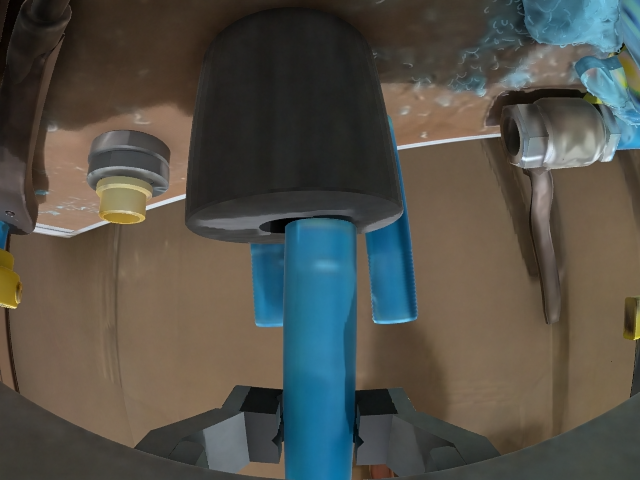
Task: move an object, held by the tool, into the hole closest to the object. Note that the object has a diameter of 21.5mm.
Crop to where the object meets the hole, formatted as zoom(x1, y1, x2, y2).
zoom(170, 150, 500, 480)
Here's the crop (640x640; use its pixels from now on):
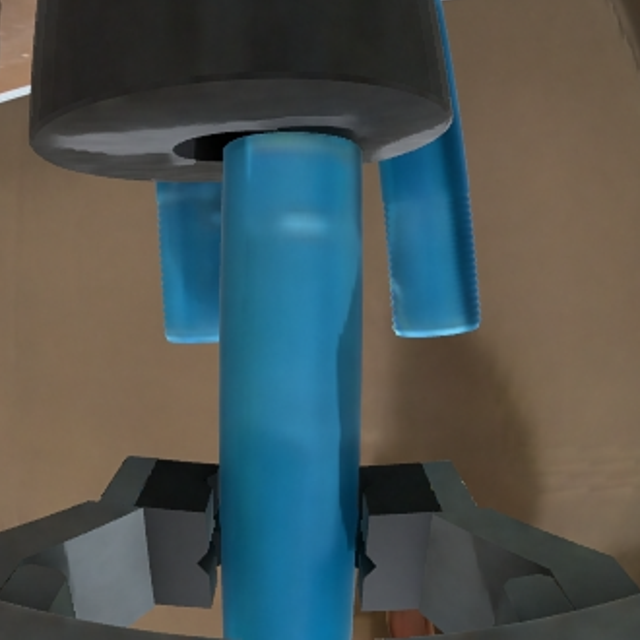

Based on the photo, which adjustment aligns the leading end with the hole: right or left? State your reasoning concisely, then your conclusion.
Leading end at [292, 149], hole at [241, 147]
Gap along the axis ≈ 1.4 mm
Pushed straight in, it lands at [292, 140]
Its miss has a component of 50.7 px right
Scale that way ≈ 6.28 px/mm
Offset = 50.7 / 6.28 = 8.1 mm
Answer: Left
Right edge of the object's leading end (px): [361, 150]
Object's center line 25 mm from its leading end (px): [291, 311]
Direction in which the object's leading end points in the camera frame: [0.01, -0.98, 0.19]
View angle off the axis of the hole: 77 degrees
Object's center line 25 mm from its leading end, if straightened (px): [305, 310]
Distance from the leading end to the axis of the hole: 8.6 mm
